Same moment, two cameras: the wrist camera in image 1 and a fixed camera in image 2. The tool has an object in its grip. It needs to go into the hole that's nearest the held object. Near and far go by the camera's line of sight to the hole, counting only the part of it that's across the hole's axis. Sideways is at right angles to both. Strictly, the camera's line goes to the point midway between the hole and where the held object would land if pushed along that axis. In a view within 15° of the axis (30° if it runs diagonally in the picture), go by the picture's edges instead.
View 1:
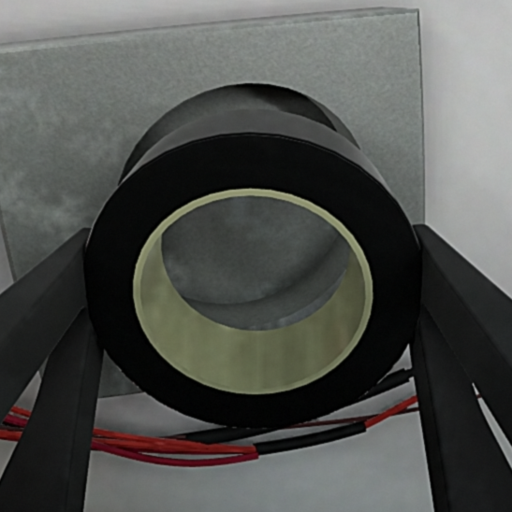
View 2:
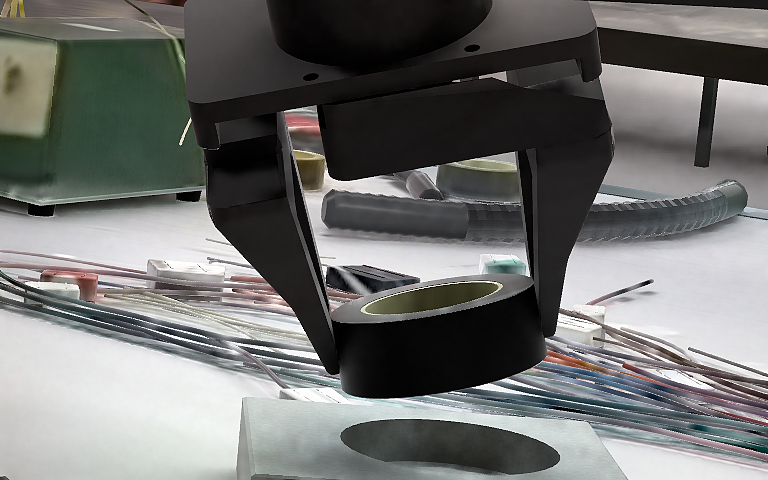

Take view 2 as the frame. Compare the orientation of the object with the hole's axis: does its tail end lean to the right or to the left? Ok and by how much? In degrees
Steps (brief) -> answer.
Leading end at [444, 371]
20 mm back along its center line: [432, 300]
If it were straight, that would be at [451, 300]
The difference has a component of 19.4 px to the left
At about 3.66 px/mm, that's 19.4 / 3.66 = 5.3 mm
Its tail end leans asin(5.3 / 20) = 15° that way, so its leading end points to the right
Answer: Left, 15°
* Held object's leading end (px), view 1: [255, 250]
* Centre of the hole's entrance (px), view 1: [248, 214]
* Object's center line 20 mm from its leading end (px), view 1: [252, 298]
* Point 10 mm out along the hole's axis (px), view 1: [259, 230]
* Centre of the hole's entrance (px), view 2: [450, 445]
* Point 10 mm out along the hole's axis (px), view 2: [453, 410]
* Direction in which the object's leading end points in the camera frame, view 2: [0.17, 0.97, 0.14]
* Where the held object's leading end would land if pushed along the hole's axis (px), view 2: [437, 444]
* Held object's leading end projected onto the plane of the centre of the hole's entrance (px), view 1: [233, 214]
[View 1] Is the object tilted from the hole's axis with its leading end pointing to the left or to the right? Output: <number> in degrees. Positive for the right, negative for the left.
13
